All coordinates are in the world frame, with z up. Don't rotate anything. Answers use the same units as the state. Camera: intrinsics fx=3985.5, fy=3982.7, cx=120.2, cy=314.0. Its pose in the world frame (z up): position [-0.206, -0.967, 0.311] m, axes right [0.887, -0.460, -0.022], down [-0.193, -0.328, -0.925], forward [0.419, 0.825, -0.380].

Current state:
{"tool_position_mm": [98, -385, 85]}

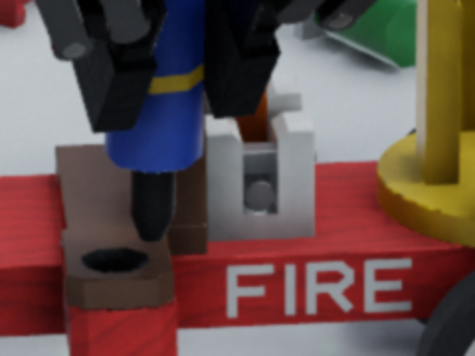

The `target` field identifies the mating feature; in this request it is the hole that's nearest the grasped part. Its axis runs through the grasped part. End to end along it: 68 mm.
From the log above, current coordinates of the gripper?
[98, -385, 85]
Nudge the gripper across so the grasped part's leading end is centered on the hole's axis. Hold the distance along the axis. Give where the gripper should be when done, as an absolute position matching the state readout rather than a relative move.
[92, -381, 85]
